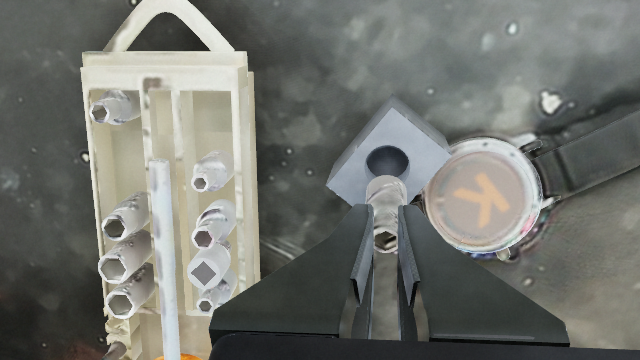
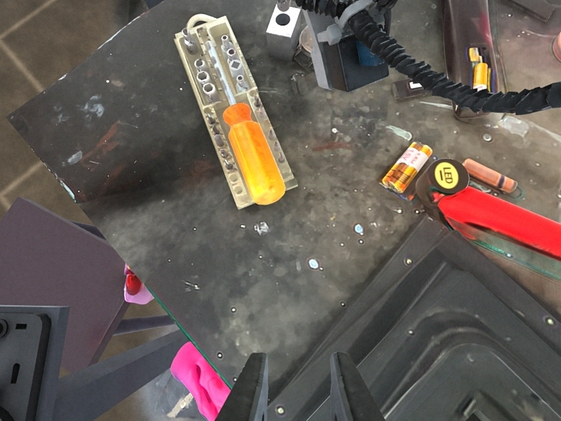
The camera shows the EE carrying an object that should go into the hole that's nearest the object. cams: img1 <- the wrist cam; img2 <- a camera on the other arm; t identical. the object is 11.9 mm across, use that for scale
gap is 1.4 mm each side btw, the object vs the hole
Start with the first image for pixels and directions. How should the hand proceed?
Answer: Tilt the object's tail end 16° toward the top of the picture, pivoting on its leading end. Move the object 3.0 mm toward the top of the picture. Then push it straight in.

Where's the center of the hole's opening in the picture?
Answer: (387, 167)

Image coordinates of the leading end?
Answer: (386, 191)

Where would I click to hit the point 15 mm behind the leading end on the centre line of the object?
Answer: (385, 219)

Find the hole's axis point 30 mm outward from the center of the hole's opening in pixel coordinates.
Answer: (386, 192)

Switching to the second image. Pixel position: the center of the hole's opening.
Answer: (282, 19)

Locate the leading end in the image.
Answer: (283, 5)

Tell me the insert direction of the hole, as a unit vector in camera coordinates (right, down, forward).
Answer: [0.04, 0.23, 0.97]

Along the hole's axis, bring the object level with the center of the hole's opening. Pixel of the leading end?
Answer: (284, 21)

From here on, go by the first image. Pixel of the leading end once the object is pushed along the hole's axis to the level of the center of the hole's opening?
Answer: (386, 176)

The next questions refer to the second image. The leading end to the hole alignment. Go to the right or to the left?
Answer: Left

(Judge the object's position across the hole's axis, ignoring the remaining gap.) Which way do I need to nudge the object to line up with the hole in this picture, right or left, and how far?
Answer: Left, 1.0 mm
